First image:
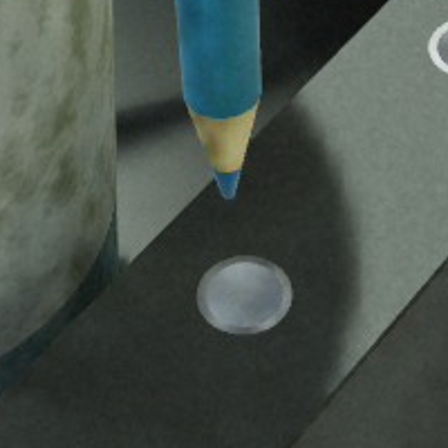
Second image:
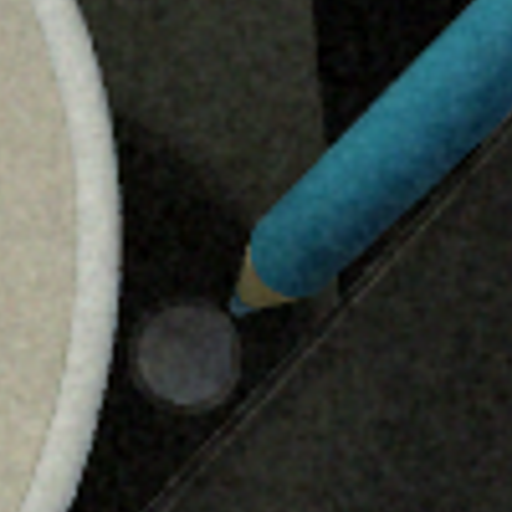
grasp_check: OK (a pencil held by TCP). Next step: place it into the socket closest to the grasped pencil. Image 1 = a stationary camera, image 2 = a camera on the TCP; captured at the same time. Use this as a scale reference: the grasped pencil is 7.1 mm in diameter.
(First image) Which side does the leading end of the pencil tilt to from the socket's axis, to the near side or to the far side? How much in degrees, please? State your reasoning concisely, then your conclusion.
If it were straight, the pencil would be seen about 39° from end-on
It's seen about 41° from end-on
Its back end leans 41 - 39 = 2° to the far side, so its leading end points to the near side
Answer: 2° to the near side
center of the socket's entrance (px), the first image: (244, 294)
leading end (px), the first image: (228, 195)
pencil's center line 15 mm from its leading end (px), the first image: (221, 87)
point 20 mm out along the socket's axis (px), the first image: (231, 173)
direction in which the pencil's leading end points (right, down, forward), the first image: [0.09, 0.69, 0.72]
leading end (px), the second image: (235, 308)
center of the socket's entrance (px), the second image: (185, 354)
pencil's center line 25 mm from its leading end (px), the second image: (339, 207)
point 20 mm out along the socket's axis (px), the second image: (260, 295)
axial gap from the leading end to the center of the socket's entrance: 16.0 mm
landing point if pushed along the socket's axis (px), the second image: (177, 354)
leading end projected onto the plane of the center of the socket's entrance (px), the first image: (238, 290)
